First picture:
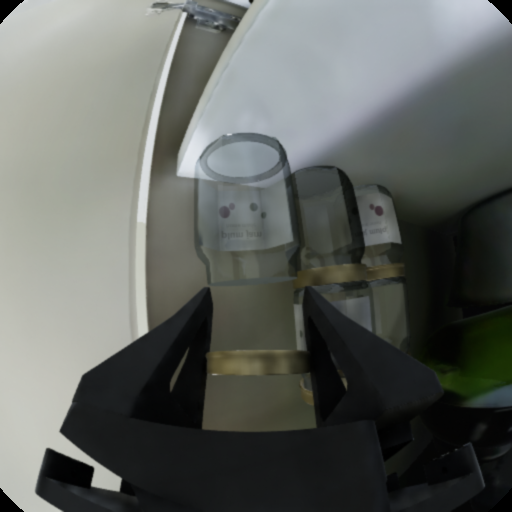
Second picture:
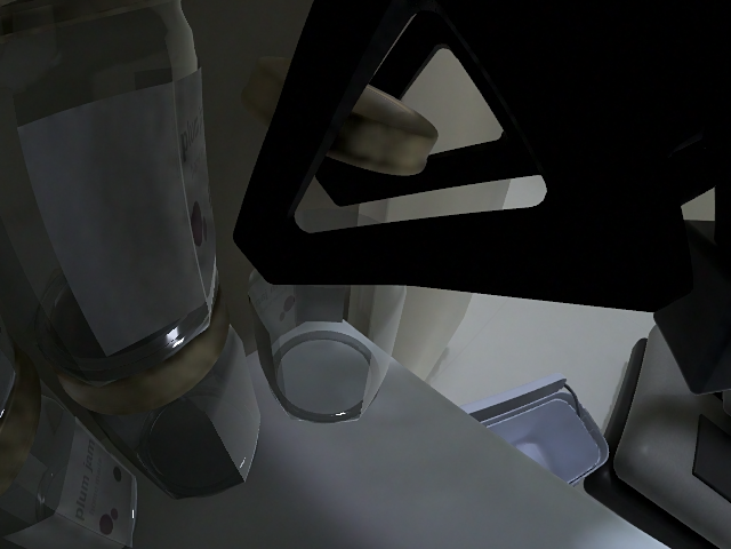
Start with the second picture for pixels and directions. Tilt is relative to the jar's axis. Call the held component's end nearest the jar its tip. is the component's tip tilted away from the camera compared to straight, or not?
yes
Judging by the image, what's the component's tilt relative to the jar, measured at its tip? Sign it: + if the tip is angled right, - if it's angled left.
-18°
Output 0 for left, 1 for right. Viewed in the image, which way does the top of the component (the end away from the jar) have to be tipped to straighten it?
0
